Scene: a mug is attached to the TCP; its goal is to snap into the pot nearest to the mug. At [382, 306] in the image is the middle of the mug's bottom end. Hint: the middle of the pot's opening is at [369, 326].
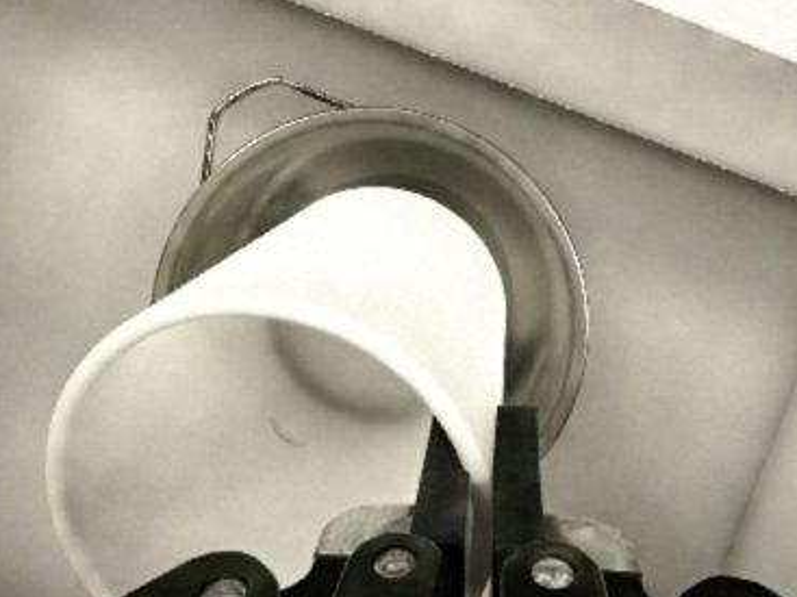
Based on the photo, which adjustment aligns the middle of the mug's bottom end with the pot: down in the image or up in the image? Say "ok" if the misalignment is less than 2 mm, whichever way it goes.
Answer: down
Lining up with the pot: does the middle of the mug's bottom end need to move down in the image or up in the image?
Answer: down
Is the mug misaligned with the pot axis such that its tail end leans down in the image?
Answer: yes
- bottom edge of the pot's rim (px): [369, 531]
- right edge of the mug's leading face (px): [505, 311]
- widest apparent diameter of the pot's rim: 412 px
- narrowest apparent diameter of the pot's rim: 406 px
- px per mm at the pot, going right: 3.7
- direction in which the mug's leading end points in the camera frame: [0.11, -0.25, 0.96]
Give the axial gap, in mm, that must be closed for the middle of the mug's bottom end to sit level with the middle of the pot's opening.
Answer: Hard to tell from nearly end-on: roughly 1 to 23 mm. A side view would settle it.
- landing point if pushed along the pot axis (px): [386, 301]
